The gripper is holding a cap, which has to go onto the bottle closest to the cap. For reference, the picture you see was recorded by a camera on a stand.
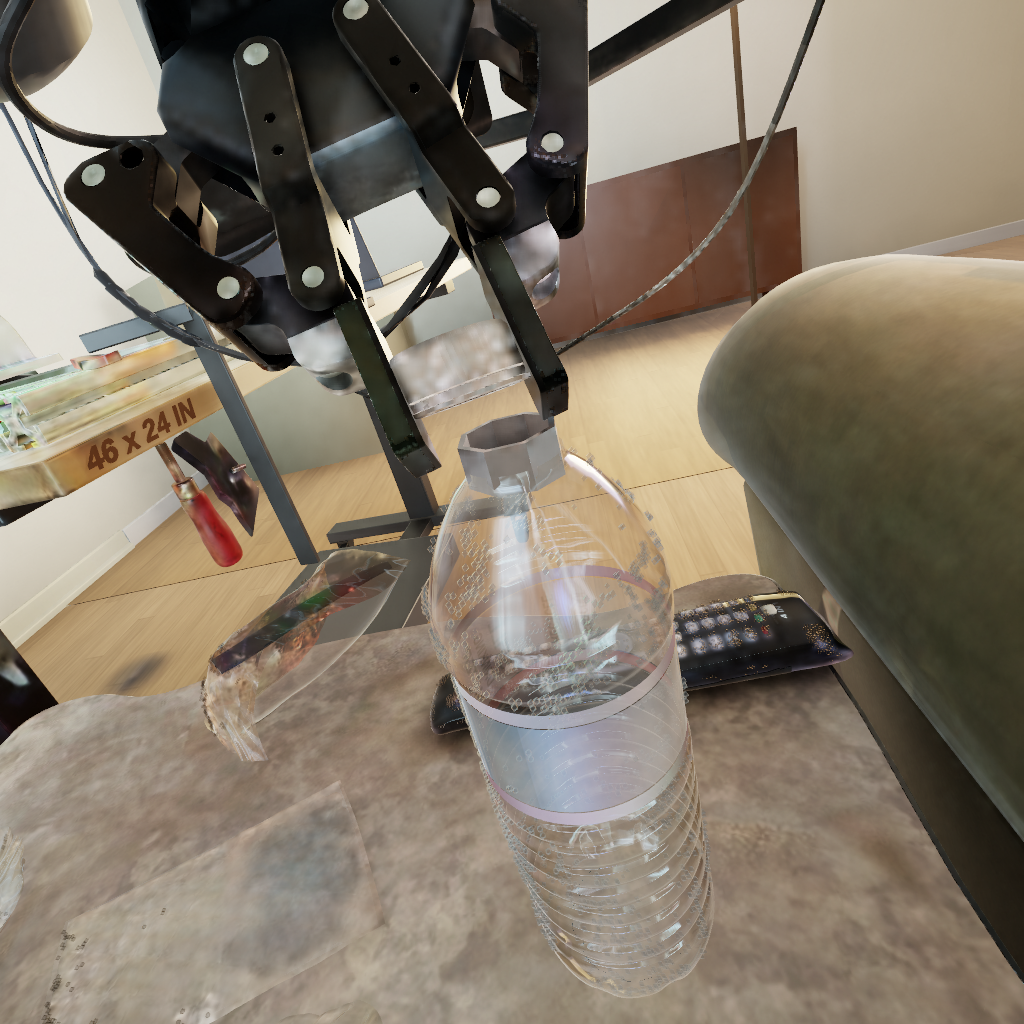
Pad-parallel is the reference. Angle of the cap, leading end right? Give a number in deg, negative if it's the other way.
-4
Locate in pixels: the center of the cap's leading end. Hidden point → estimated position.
[471, 399]
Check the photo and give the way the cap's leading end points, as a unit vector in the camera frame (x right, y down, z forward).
[0.35, 0.92, 0.17]
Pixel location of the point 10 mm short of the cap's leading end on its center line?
[455, 357]
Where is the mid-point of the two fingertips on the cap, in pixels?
[487, 431]
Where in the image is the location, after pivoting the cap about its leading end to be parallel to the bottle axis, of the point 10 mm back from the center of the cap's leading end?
[459, 356]
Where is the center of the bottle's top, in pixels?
[505, 430]
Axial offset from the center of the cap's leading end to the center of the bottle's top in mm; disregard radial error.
9.9 mm
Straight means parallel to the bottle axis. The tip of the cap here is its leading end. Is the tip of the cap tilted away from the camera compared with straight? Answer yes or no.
no
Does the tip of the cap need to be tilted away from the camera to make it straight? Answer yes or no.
yes
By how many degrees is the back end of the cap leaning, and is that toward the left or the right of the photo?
5°, toward the left.
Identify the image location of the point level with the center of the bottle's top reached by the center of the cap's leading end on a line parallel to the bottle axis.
[483, 440]
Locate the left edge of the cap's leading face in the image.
[409, 423]
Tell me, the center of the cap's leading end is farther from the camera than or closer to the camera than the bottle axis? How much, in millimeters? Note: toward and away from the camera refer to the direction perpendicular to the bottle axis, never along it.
Closer, 2.3 mm
